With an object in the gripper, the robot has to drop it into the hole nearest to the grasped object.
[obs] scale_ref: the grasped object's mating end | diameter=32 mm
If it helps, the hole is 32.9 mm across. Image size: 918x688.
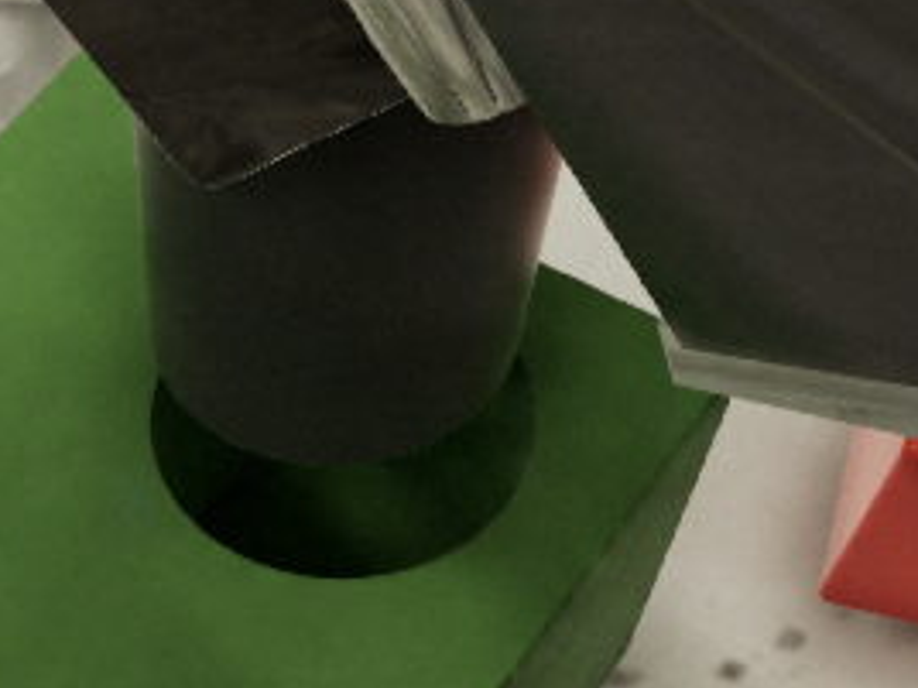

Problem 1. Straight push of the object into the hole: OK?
Not yet. Move the object 1.3 mm right and 7.3 mm closer to the camera. Then slide it straight in.
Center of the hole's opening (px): (340, 415)
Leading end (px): (331, 324)
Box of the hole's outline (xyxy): [150, 266, 536, 578]
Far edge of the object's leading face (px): (341, 188)
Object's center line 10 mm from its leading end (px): (338, 238)
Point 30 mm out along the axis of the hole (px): (360, 147)
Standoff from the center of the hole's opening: 3.0 mm
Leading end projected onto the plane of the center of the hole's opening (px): (330, 347)
